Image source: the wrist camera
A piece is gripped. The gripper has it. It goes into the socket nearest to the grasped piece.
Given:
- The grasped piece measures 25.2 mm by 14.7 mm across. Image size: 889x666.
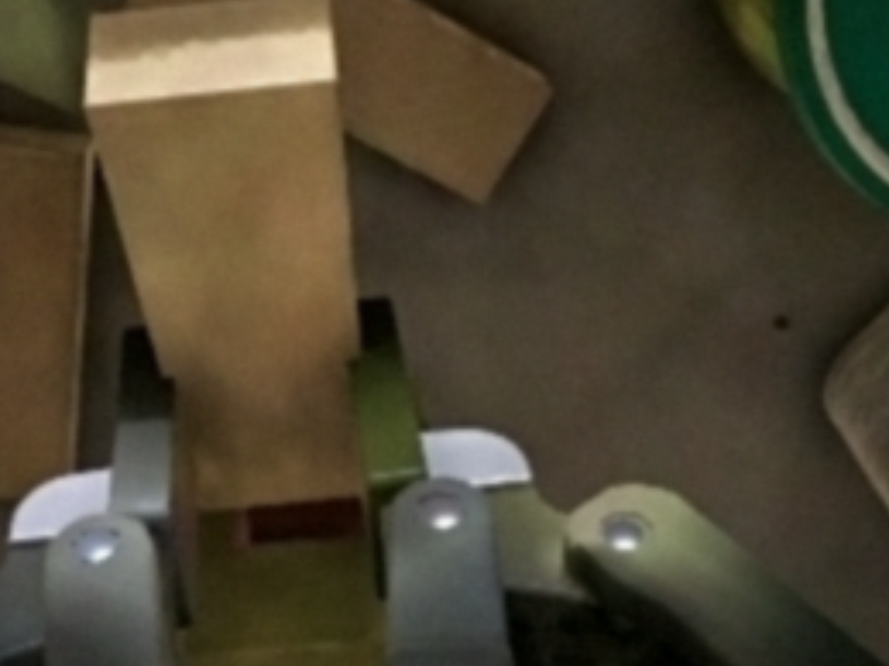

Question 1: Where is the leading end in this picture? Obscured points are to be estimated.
(284, 463)
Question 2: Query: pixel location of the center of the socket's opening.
(314, 497)
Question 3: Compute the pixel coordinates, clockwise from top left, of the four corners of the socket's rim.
(236, 463), (387, 450), (396, 532), (239, 545)
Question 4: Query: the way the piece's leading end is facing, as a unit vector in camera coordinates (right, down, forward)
[0.08, 0.58, 0.81]
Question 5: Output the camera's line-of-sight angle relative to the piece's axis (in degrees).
35 degrees
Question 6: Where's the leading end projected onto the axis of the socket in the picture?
(308, 425)
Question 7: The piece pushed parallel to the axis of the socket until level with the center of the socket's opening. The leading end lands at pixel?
(293, 531)
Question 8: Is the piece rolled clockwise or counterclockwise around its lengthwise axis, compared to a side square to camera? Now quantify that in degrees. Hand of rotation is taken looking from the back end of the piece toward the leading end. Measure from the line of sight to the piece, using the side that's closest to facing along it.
Clockwise, 6 degrees
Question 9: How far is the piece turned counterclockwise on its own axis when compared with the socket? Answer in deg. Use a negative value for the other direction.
0
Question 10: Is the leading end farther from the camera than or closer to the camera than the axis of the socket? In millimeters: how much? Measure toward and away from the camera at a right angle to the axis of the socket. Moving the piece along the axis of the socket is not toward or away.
Closer, 6 mm
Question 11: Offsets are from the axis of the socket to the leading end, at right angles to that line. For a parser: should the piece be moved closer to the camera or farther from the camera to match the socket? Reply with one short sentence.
It should be moved farther from the camera.
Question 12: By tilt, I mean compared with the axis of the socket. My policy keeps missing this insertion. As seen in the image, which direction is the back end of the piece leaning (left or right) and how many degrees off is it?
Left, 2 degrees
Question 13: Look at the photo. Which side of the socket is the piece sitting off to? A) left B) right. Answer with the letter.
A
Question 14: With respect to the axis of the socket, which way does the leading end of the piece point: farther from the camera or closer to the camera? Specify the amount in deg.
Closer, 7 degrees
